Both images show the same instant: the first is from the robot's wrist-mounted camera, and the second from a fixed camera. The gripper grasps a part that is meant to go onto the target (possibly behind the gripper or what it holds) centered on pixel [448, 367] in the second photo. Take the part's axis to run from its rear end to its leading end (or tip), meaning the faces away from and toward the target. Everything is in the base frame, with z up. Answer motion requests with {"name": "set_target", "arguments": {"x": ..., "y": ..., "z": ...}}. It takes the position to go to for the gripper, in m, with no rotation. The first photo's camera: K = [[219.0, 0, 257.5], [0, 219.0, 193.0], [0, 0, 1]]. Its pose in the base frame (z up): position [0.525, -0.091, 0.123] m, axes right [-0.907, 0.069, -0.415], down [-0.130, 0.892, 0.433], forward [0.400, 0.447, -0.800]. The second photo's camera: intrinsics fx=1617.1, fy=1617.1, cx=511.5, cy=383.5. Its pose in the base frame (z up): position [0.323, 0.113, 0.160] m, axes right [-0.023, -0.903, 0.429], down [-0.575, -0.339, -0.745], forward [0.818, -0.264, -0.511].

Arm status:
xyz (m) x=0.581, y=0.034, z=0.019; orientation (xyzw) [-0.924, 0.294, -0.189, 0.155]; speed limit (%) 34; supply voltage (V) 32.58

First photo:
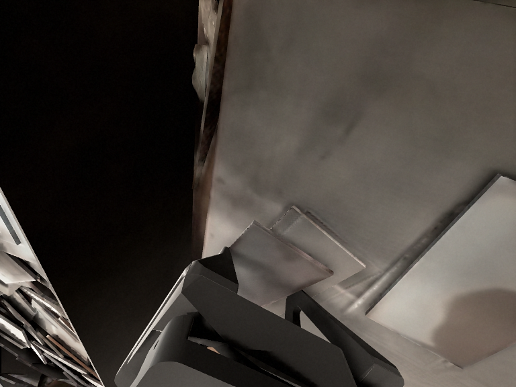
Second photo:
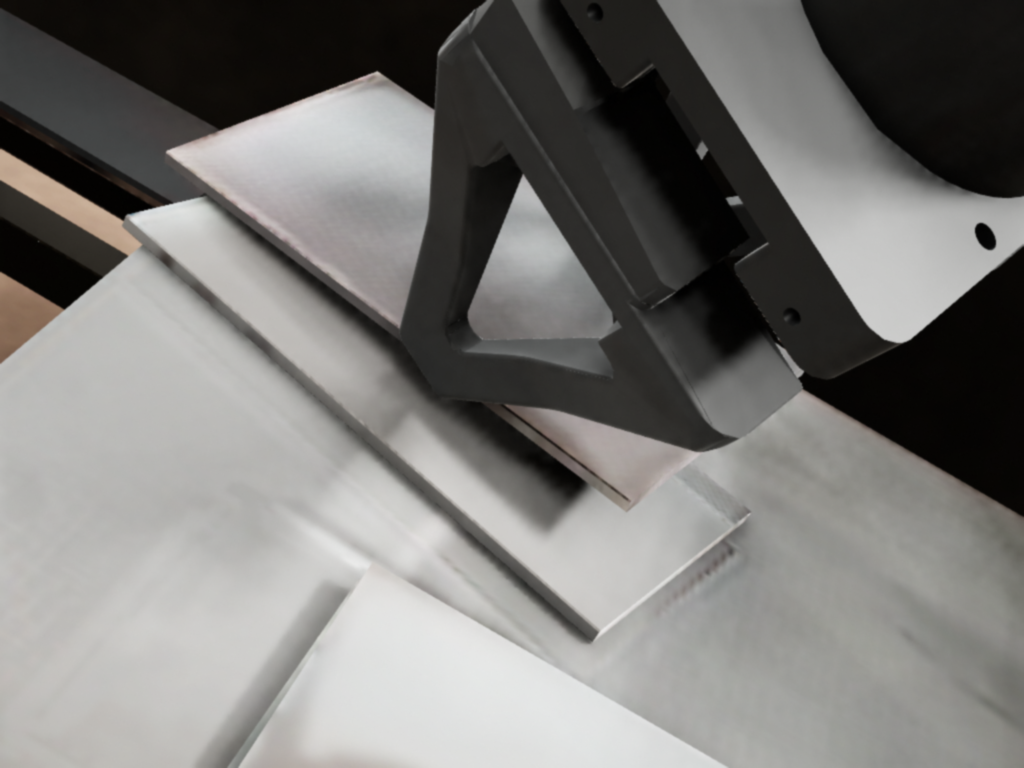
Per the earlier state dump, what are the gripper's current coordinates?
x=0.581, y=0.034, z=0.019
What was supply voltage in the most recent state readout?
32.58 V
